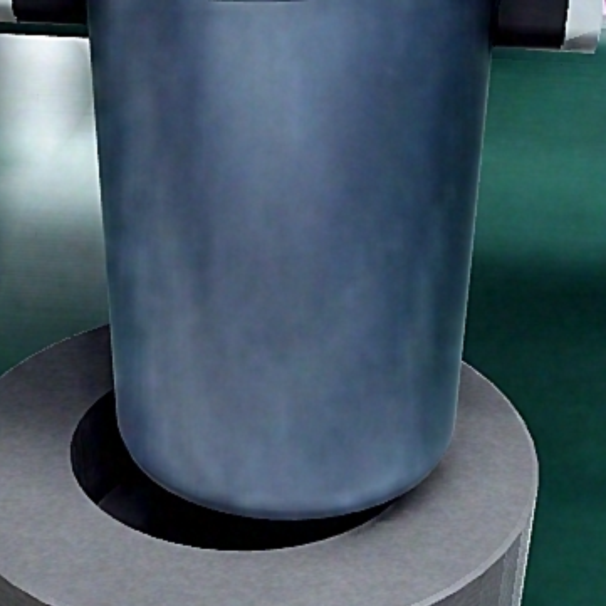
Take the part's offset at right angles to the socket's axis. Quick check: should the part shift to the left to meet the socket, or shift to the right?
It should shift to the left.

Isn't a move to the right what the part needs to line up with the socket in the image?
No

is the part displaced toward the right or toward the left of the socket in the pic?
toward the right

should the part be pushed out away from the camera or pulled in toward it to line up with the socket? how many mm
pushed out away from the camera, 1.2 mm

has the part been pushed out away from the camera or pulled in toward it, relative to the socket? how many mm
pulled in toward the camera, 1.2 mm

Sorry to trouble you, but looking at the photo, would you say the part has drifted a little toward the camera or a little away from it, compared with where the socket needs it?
toward
